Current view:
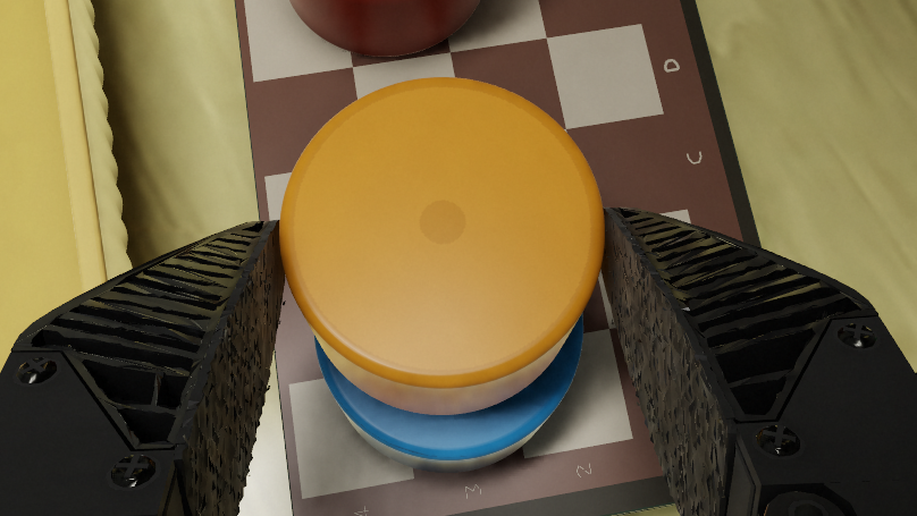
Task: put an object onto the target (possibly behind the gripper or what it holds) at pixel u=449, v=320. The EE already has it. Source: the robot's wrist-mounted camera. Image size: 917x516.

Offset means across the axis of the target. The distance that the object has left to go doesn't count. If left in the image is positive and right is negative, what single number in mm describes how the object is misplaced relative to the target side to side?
+1.5 mm
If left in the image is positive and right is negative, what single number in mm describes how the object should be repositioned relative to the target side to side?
-1.5 mm
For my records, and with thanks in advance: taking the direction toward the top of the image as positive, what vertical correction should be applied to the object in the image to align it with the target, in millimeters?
-7.4 mm
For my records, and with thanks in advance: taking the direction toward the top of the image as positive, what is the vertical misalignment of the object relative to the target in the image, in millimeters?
+7.4 mm
